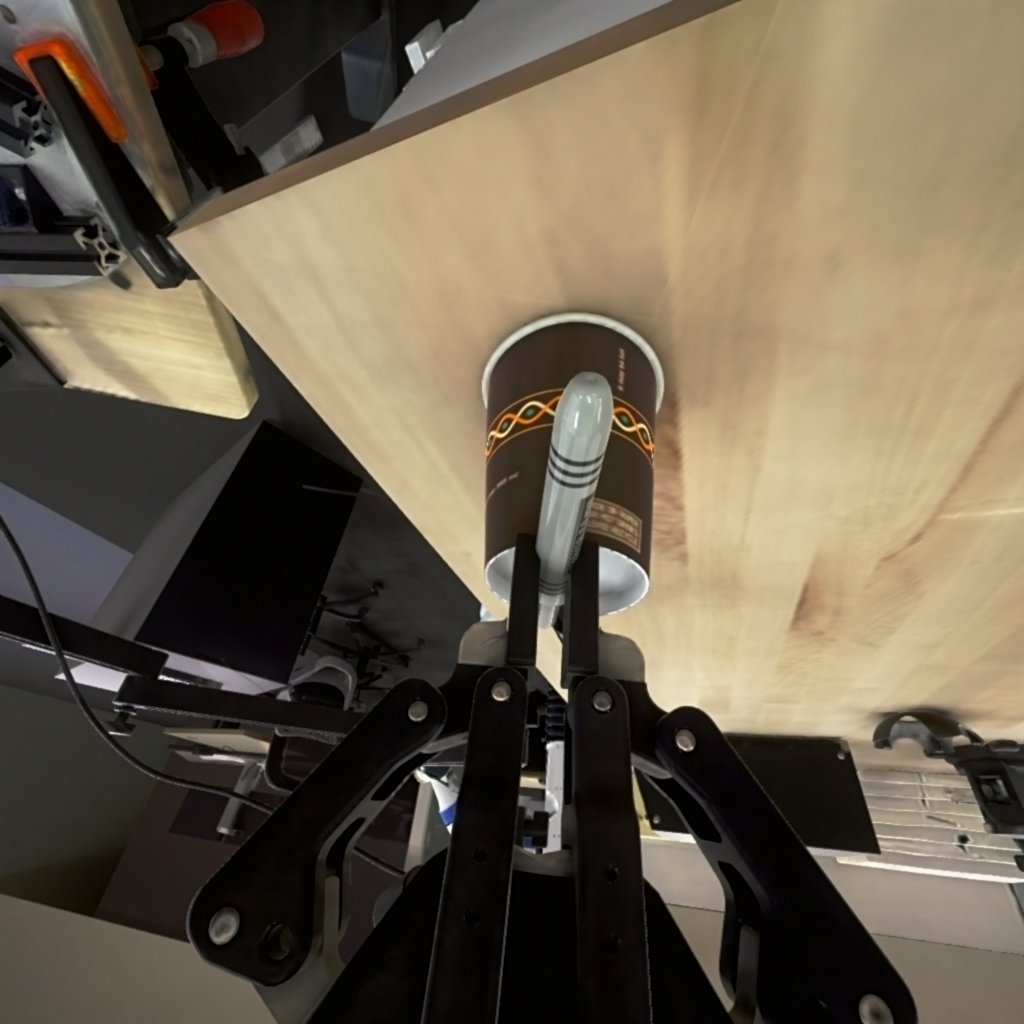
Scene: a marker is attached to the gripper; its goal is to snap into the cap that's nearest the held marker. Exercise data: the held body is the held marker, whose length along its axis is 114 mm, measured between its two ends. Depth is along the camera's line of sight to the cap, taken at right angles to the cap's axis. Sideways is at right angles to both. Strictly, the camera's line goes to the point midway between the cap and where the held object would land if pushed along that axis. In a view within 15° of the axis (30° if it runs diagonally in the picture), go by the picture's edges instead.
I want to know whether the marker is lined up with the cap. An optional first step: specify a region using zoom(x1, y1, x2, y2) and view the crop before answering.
zoom(480, 560, 610, 690)
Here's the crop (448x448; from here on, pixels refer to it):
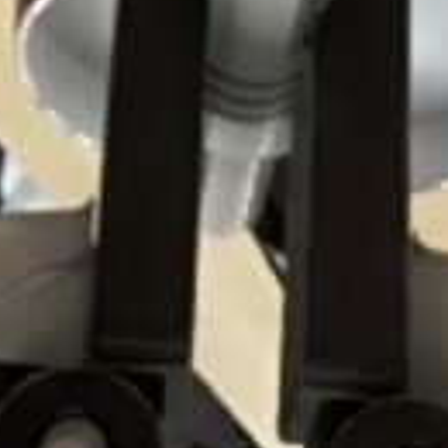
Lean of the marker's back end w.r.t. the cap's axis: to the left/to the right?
right
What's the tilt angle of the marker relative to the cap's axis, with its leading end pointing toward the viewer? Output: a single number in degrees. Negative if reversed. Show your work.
Leading end at [220, 198]
30 mm back along its center line: [243, 83]
If it were straight, that would be at [145, 67]
The difference has a component of 51.9 px toward the viewer
At about 9.07 px/mm, that's 51.9 / 9.07 = 5.7 mm
Its back end leans asin(5.7 / 30) = 11° that way, so its leading end points away from the viewer
Final answer: -11
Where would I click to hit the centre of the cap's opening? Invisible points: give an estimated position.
[297, 200]
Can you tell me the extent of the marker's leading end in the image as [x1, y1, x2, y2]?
[179, 159, 261, 238]
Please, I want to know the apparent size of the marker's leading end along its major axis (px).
82 px
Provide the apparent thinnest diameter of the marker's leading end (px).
77 px
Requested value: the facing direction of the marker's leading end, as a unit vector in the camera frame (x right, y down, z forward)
[-0.01, 0.55, 0.84]
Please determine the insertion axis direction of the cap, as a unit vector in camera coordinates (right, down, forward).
[0.29, 0.59, 0.75]
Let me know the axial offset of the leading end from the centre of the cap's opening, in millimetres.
9.7 mm
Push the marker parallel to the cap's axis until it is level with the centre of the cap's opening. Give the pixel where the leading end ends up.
[241, 233]
